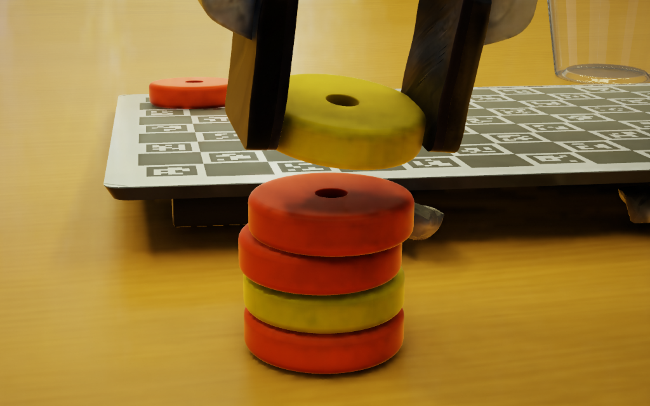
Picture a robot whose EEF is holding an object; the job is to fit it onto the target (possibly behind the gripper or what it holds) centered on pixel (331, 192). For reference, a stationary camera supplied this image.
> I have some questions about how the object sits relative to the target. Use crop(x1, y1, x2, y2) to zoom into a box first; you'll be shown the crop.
crop(240, 0, 540, 300)
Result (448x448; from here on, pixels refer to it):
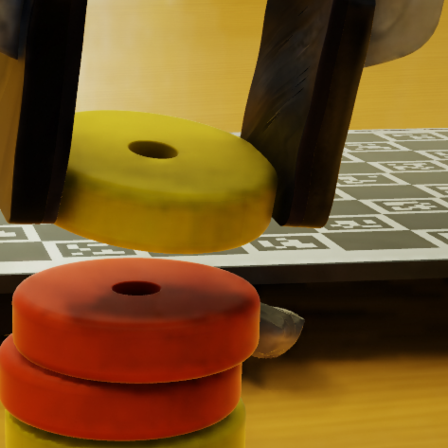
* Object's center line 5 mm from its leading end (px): [149, 175]
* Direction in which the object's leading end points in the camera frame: [-0.14, 0.90, 0.41]
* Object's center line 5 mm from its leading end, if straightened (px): [144, 174]
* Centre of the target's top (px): [136, 287]
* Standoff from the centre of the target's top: 13.0 mm
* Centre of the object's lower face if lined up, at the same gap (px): [137, 205]
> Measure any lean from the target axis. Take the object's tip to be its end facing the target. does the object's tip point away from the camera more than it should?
yes
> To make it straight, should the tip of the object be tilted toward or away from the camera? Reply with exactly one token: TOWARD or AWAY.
TOWARD
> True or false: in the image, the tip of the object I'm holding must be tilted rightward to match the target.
True
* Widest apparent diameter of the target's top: 242 px
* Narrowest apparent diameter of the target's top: 71 px
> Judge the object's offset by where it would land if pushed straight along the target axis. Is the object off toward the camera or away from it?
toward
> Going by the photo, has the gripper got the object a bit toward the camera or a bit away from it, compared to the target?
A bit toward the camera, 1.1 mm.
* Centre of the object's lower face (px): [144, 206]
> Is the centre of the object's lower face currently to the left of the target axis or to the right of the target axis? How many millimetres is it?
Right, 1.1 mm
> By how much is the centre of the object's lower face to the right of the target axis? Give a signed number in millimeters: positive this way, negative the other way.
1.1
